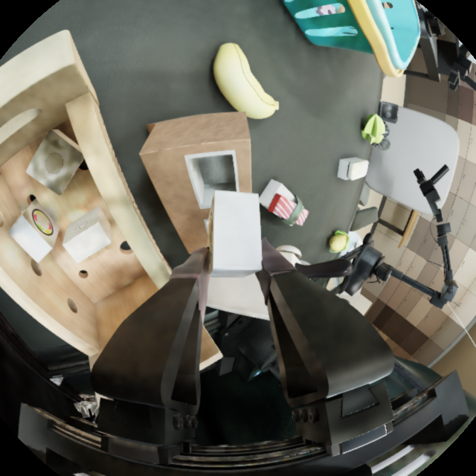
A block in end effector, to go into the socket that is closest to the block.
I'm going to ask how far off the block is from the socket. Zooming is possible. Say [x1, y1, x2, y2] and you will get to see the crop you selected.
[150, 80, 370, 300]
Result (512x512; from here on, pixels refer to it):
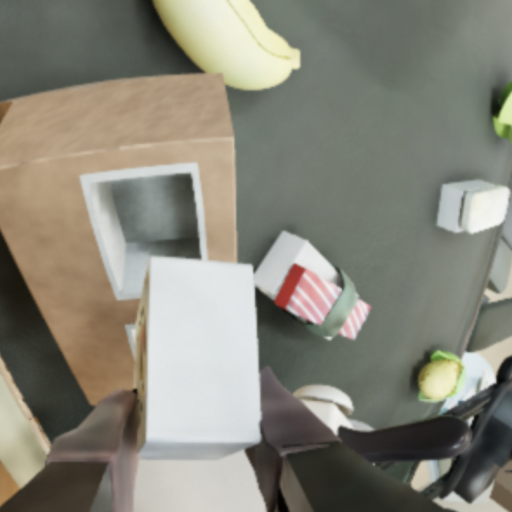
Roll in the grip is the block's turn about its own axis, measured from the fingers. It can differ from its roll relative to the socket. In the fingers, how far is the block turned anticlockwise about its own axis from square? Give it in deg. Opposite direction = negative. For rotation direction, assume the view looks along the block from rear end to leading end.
-10
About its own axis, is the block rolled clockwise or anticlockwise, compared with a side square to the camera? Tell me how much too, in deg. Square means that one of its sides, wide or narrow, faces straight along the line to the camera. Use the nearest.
clockwise, 10°
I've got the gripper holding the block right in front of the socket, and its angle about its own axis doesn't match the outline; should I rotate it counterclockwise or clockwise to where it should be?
Rotate it 15° counterclockwise.
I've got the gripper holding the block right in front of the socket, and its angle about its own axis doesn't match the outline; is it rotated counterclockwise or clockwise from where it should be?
It's rotated 15° clockwise from where it should be.
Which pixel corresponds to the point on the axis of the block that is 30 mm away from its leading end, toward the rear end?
(187, 420)
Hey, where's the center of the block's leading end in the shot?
(186, 294)
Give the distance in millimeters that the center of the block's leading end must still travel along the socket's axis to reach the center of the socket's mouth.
19.4 mm
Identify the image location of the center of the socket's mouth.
(151, 239)
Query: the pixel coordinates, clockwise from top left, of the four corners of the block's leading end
(150, 252), (252, 261), (212, 325), (136, 321)
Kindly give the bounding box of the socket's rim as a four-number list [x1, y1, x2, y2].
[86, 172, 204, 294]
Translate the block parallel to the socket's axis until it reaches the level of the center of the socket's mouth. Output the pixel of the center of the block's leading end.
(185, 239)
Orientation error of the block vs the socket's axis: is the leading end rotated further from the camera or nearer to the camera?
nearer
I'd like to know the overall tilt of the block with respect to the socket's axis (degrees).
16°
